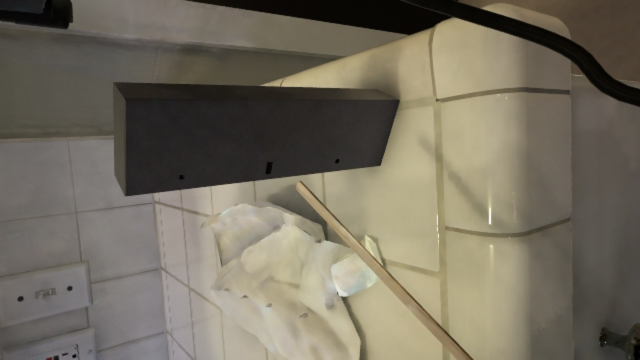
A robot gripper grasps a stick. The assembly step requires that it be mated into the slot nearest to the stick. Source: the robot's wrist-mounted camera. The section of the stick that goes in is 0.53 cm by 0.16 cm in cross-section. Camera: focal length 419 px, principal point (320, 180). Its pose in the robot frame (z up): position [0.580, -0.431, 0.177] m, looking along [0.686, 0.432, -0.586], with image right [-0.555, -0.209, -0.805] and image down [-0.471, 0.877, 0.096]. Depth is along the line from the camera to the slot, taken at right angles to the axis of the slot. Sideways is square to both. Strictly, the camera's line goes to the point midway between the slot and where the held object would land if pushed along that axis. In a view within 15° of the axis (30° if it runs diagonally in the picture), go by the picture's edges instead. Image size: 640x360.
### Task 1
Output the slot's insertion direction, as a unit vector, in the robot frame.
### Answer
[1.00, 0.00, 0.00]
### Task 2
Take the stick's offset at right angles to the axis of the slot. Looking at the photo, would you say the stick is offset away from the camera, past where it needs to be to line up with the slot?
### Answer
No
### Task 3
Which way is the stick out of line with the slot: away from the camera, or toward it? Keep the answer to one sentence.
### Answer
It is out of line toward the camera.
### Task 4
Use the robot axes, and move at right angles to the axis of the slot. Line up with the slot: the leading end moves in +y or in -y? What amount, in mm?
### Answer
5.1 mm +y
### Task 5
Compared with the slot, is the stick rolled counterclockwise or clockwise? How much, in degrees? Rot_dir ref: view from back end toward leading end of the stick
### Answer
Hard to tell from this view: probably between 19° clockwise and 11° counterclockwise. I'd look again from closer, or from another side.
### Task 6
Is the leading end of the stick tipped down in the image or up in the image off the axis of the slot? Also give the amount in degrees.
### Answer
3° up
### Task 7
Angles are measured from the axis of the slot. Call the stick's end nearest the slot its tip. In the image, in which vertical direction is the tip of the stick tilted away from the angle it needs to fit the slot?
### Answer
Up
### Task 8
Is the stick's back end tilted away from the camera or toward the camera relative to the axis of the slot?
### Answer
away
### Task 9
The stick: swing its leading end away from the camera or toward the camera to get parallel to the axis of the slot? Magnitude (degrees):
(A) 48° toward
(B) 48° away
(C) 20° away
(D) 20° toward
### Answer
C
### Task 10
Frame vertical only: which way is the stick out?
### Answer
Toward the top
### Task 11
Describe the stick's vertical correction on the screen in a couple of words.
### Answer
Move it down
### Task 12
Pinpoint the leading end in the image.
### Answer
(297, 184)
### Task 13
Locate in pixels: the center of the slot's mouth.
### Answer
(269, 168)
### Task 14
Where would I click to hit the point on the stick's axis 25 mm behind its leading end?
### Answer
(334, 222)
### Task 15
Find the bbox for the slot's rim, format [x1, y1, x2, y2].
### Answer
[265, 162, 272, 174]
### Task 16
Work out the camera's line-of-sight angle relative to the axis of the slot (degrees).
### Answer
40
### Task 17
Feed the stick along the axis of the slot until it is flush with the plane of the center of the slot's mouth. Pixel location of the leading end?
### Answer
(270, 159)
